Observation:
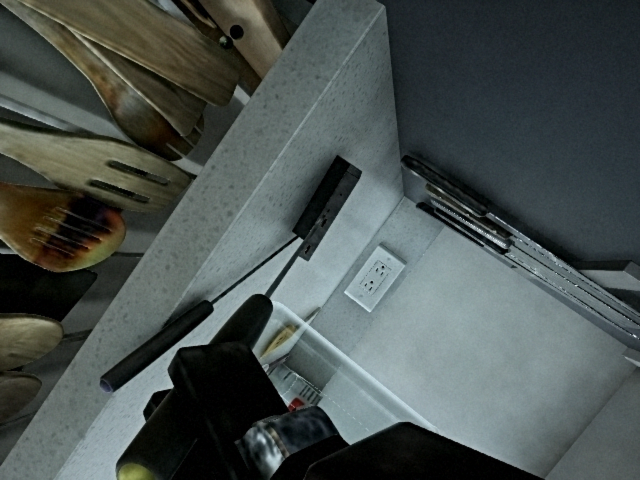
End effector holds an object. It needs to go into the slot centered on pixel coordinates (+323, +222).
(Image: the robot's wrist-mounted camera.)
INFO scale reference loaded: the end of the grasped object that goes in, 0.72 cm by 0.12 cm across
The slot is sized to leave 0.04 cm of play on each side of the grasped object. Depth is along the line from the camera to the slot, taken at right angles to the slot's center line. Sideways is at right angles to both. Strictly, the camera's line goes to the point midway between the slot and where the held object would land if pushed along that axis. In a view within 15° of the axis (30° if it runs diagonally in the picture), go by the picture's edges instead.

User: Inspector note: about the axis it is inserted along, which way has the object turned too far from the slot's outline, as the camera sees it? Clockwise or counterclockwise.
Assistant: clockwise
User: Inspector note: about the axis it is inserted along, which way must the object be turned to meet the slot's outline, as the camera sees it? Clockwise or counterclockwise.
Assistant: counterclockwise
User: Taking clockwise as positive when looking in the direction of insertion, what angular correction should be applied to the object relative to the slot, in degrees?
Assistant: -17°
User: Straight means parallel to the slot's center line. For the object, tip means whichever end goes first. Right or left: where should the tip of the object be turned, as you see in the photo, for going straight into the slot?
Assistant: left
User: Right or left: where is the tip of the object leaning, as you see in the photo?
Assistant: right
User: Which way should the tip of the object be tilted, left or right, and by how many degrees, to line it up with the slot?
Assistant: Left, 2 degrees
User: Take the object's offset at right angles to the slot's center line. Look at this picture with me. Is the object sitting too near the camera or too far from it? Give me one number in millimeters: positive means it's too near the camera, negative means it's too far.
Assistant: +10.0 mm
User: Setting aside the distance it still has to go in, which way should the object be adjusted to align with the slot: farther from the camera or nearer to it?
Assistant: Farther
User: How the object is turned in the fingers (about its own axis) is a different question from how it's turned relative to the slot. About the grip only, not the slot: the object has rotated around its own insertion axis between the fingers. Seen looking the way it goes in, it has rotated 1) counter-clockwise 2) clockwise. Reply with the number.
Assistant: 2
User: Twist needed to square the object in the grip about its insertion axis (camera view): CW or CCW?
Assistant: CCW
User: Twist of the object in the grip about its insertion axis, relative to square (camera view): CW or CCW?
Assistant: CW
